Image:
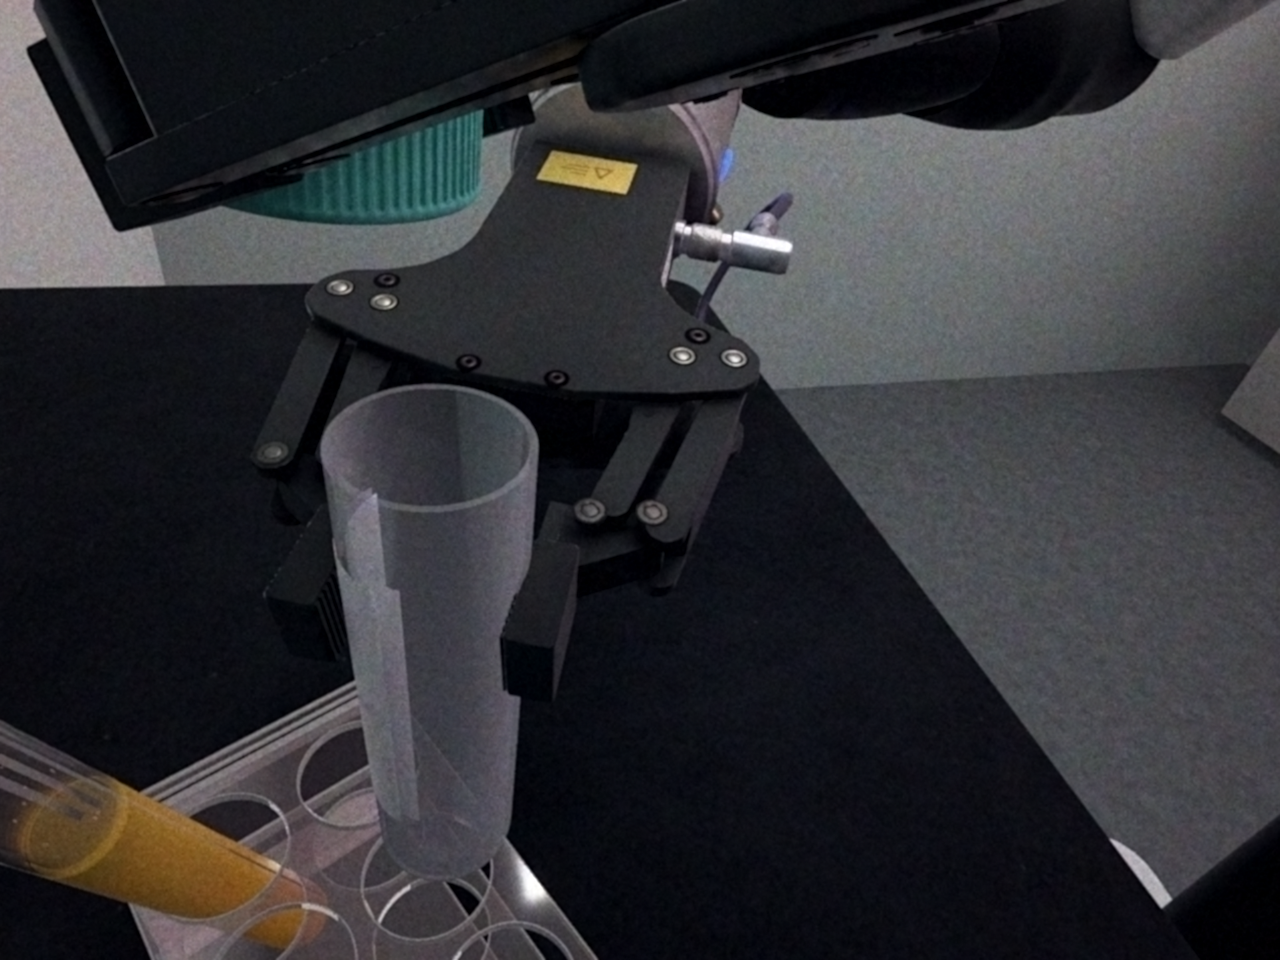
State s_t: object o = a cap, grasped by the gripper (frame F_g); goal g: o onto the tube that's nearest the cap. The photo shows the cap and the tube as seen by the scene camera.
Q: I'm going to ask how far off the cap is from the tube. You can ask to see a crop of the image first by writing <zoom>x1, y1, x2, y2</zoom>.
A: <zoom>0, 40, 700, 740</zoom>
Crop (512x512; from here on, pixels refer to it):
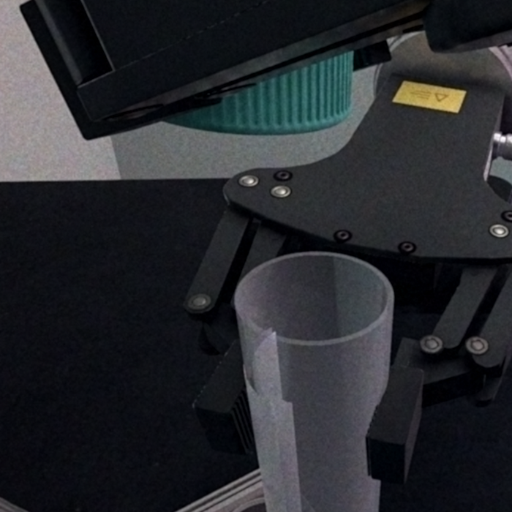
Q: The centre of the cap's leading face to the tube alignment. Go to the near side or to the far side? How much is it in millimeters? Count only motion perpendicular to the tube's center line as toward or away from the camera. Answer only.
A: near side, 10 mm
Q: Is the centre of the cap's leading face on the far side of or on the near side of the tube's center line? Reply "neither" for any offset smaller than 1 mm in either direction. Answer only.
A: far side
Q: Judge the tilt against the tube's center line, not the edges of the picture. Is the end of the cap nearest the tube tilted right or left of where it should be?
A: left
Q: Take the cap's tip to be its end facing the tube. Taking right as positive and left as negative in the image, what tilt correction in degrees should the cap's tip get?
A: 3.1°
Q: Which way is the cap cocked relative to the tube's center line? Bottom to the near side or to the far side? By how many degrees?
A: near side, 3.0 deg
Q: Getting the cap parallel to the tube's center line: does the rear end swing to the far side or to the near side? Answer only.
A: near side
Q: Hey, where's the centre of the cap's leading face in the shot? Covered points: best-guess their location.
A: [240, 97]
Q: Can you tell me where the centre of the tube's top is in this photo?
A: [316, 293]
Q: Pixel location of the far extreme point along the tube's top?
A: [310, 251]
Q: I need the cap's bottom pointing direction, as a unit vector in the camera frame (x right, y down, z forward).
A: [-0.17, 0.81, 0.56]
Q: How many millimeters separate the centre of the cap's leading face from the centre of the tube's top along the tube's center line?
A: 31 mm
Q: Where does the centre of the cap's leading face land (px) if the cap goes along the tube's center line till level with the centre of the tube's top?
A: [259, 264]
